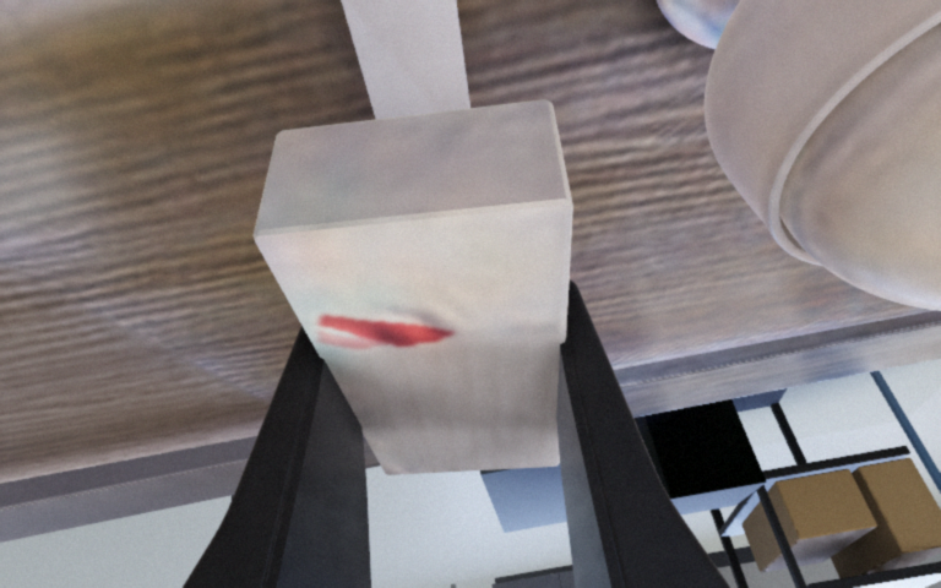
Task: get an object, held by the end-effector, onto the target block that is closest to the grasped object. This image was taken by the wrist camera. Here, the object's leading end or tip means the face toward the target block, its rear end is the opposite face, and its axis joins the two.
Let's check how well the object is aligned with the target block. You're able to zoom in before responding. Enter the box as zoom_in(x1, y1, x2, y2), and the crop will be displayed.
zoom_in(200, 0, 780, 580)
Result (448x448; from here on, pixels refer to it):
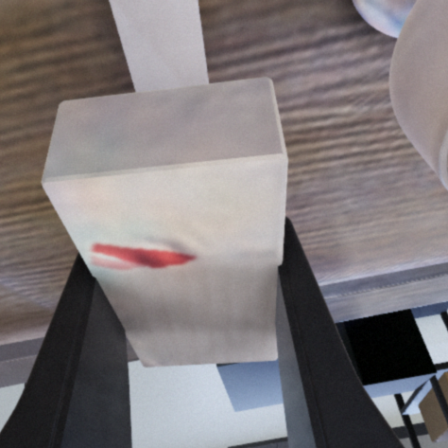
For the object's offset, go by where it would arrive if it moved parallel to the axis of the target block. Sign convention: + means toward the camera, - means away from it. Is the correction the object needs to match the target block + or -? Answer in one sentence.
The correction is +.
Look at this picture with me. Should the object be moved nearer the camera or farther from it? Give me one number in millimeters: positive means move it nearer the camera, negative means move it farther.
+1.7 mm
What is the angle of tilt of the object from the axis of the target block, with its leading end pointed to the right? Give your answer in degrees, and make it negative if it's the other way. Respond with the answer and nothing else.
6.4
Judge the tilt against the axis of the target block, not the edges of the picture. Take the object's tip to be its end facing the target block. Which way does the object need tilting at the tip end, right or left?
Left
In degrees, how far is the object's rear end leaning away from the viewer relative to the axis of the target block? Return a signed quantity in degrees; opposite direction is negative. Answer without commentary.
-0.6
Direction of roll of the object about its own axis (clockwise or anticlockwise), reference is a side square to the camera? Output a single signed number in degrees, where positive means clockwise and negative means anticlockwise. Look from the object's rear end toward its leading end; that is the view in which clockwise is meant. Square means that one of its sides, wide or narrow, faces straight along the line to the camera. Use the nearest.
-7.7
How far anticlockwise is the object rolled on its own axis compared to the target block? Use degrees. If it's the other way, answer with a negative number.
-0.8
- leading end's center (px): (190, 224)
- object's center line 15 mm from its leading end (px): (189, 298)
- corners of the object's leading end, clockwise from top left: (51, 95), (272, 74), (269, 298), (145, 305)
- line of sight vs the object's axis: 53.1 degrees
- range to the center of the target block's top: 10.3 cm
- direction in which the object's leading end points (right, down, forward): [-0.02, -0.80, 0.60]
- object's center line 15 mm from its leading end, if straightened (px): (200, 297)
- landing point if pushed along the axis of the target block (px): (176, 121)
